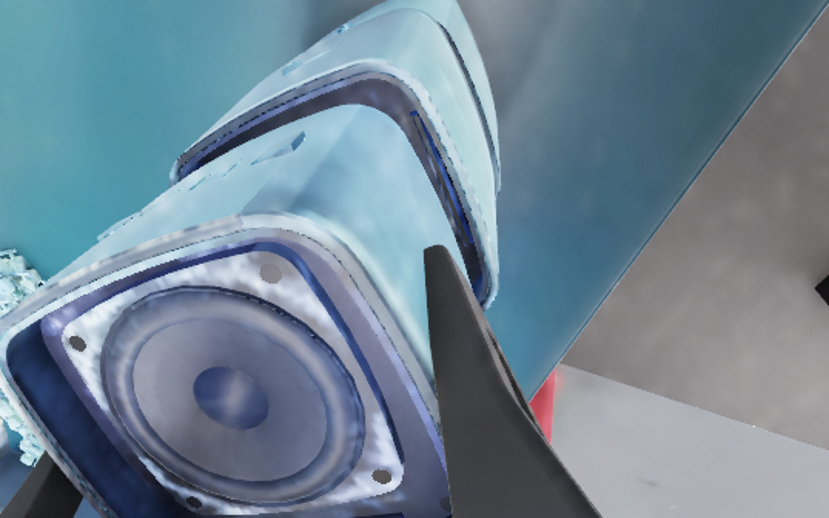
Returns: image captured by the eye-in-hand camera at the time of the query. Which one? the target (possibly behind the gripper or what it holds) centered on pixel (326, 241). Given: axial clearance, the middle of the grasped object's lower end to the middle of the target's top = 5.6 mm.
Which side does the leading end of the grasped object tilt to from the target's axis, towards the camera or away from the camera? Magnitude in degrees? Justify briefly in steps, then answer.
If it were straight, the grasped object would be seen about 36° from end-on
It's seen about 31° from end-on
Its rear end leans 36 - 31 = 5° towards the camera, so its leading end points away from the camera
=> 5° away

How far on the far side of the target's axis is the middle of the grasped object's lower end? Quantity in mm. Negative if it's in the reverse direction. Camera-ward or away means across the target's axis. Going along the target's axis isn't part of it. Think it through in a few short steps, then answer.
Leading end at x=309, y=275, target at x=326, y=241
Gap along the axis ≈ 5.6 mm
Pushed straight on, it lands at x=313, y=264
Its miss has a component of 26.2 px away from the camera
Scale that way ≈ 3.18 px/mm
Offset = 26.2 / 3.18 = 8.2 mm
=> +8.2
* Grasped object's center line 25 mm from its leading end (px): x=284, y=327
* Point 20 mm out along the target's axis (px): x=308, y=284
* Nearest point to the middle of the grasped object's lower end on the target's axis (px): x=321, y=252
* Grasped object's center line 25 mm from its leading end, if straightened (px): x=282, y=336
